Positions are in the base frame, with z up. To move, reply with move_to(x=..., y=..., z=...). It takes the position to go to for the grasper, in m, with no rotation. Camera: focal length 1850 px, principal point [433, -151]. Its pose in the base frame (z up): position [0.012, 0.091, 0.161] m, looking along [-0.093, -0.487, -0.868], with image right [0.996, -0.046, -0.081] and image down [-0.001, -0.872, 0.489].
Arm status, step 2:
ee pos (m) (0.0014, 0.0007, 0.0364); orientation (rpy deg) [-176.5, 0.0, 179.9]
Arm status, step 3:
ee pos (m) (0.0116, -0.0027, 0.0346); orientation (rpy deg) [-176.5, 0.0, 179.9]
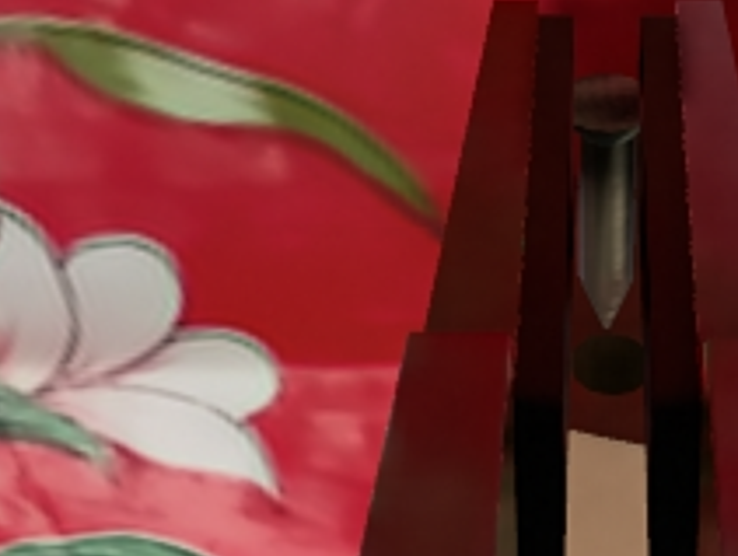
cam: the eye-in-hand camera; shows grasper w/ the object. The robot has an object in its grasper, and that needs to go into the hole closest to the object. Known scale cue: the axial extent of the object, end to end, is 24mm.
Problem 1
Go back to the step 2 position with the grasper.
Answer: move_to(x=0.0014, y=0.0007, z=0.0364)
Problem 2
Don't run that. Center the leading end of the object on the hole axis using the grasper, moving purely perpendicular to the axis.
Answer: move_to(x=0.0120, y=-0.0027, z=0.0311)
